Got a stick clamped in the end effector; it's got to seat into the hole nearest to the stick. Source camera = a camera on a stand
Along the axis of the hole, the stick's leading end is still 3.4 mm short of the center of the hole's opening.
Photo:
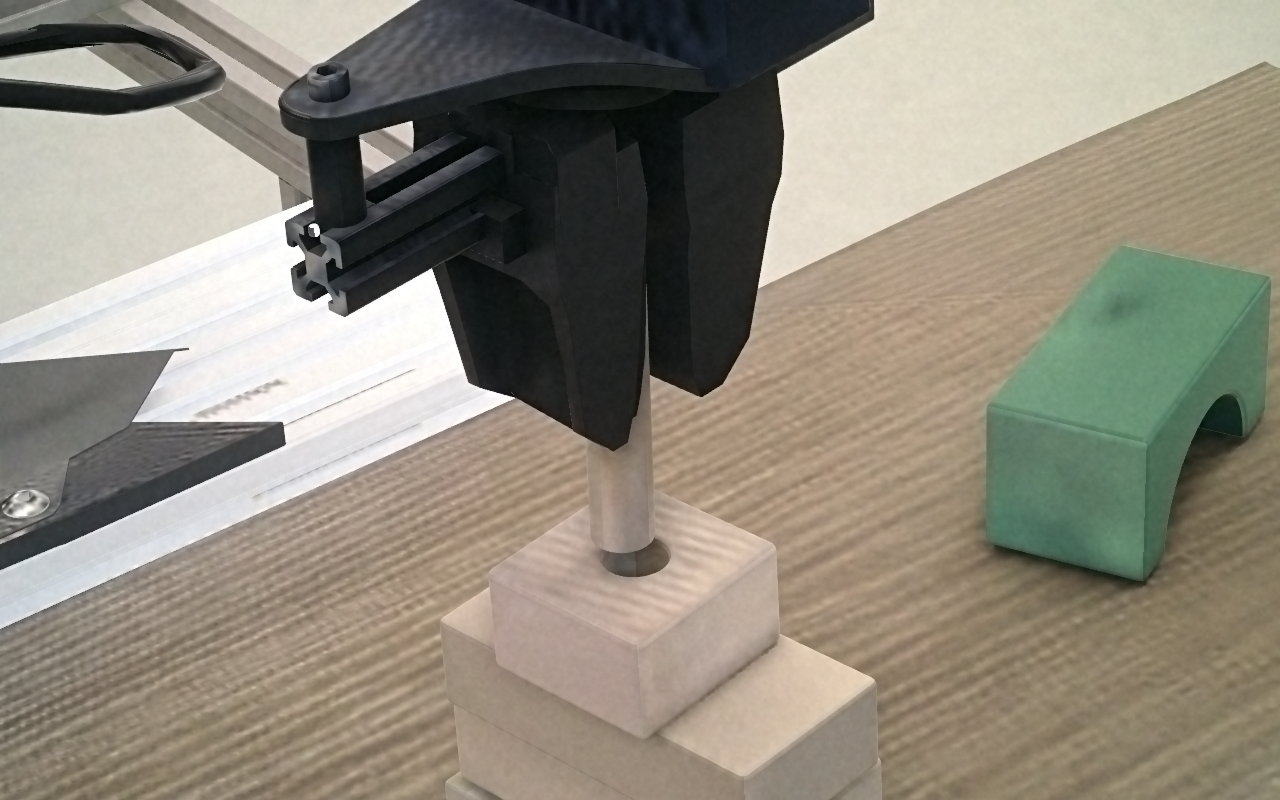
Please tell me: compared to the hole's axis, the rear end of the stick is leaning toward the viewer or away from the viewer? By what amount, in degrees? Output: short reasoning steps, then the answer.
Lower end at (623, 535)
10 mm back along its center line: (620, 476)
If it were straight, that would be at (619, 476)
The difference has a component of 0.7 px toward the viewer
At about 3.97 px/mm, that's 0.7 / 3.97 = 0.2 mm
Its rear end leans asin(0.2 / 10) = 1° that way, so its lower end points away from the viewer
=> 1° toward
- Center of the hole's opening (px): (635, 555)
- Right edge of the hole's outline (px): (669, 552)
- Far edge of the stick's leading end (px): (621, 516)
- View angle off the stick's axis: 55°
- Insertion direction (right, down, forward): [0.05, 0.84, 0.54]
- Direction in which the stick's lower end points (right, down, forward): [0.03, 0.83, 0.55]
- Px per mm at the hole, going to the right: 7.1
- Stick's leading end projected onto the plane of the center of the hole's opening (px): (624, 555)
